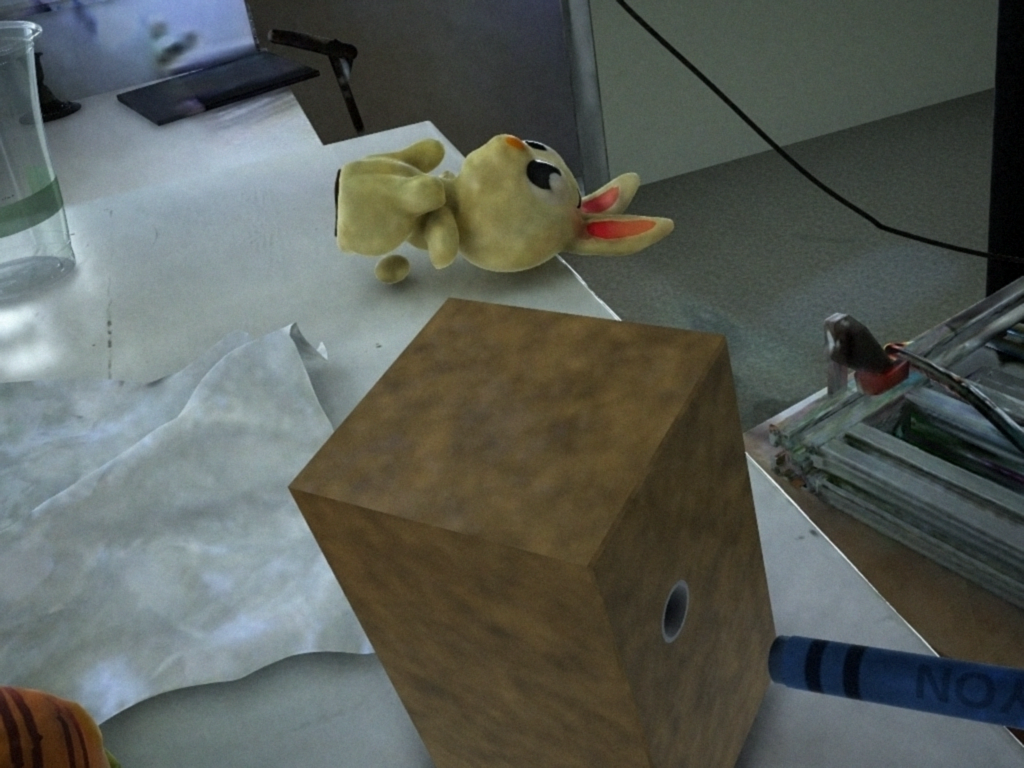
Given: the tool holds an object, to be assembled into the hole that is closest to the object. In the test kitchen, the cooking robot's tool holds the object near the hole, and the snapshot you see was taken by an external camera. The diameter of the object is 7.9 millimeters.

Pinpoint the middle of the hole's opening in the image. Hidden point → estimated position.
[675, 611]
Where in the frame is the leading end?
[776, 659]
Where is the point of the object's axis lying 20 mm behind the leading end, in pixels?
[906, 680]
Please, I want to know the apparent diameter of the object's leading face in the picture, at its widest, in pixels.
49
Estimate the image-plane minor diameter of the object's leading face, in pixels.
20
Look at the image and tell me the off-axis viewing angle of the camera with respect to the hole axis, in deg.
69
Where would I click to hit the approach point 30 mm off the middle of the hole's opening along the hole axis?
[857, 661]
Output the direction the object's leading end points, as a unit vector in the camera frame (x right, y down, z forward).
[-0.79, -0.01, 0.61]
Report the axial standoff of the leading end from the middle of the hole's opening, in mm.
18.5
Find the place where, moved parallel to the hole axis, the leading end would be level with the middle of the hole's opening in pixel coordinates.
[667, 627]
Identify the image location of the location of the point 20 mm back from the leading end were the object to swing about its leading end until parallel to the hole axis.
[909, 697]
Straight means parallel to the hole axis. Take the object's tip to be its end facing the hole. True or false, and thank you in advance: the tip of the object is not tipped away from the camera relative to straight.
False
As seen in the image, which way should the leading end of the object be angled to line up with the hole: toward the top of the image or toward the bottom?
top
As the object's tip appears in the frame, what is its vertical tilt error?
Tip tilted down
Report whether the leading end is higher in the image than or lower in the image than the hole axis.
lower
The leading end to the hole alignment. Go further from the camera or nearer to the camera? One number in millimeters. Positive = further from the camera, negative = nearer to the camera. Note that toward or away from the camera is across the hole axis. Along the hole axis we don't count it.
1.9
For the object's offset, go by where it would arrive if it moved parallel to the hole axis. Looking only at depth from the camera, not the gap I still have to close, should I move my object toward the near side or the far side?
Toward the far side.
